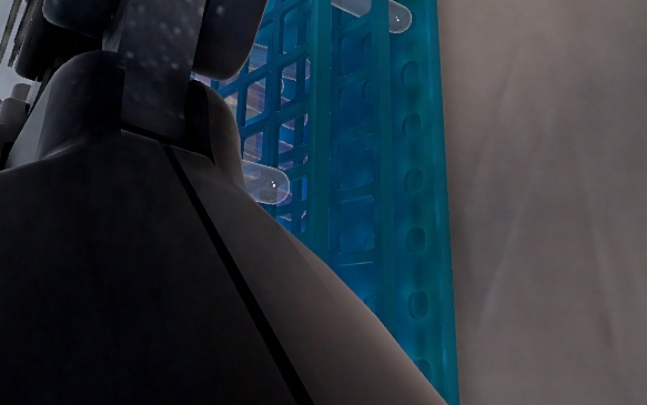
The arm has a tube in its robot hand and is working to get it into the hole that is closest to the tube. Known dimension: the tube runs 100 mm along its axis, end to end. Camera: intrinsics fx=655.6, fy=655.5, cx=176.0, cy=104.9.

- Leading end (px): [286, 189]
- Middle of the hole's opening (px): [287, 206]
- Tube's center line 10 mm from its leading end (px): [261, 183]
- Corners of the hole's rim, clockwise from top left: [271, 184], [307, 174], [305, 232], [269, 238]
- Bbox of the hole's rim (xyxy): [269, 174, 307, 238]
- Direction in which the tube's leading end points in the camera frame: [0.87, 0.26, 0.42]
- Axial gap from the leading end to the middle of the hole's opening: 0.0024 m
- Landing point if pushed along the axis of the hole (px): [291, 191]
